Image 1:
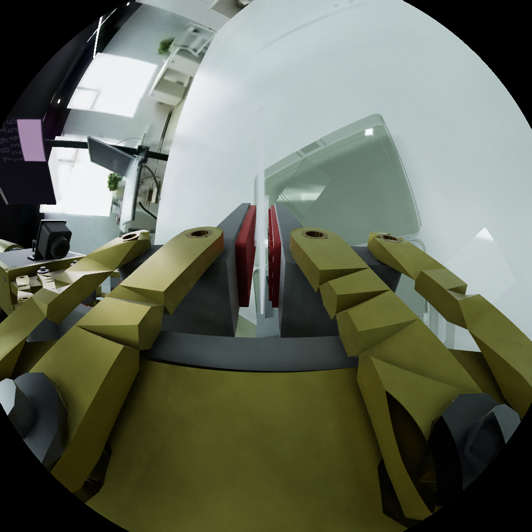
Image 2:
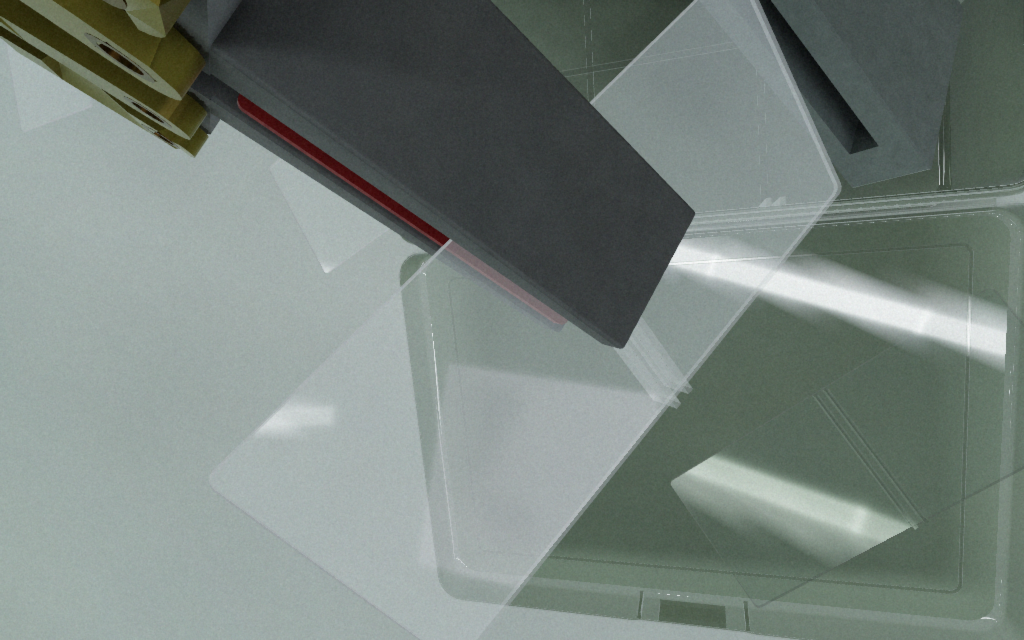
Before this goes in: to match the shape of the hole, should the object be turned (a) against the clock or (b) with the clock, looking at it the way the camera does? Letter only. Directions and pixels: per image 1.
a

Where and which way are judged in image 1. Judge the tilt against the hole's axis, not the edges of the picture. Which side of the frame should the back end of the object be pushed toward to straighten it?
Left

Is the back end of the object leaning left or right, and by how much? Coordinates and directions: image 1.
Right, 9°

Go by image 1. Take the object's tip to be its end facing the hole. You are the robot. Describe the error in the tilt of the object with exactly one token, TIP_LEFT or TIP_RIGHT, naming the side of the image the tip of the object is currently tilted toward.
TIP_LEFT

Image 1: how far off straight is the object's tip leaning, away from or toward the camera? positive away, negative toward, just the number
+17°

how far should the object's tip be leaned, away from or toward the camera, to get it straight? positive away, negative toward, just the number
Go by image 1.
-17°

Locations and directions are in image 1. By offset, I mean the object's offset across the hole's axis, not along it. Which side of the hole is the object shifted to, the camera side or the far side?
The camera side, 2.3 mm.

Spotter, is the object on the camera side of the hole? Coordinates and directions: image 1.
Yes

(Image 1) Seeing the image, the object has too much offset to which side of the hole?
The left

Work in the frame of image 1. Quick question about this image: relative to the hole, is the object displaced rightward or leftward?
It's displaced leftward.

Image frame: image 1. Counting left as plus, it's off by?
2.8 mm
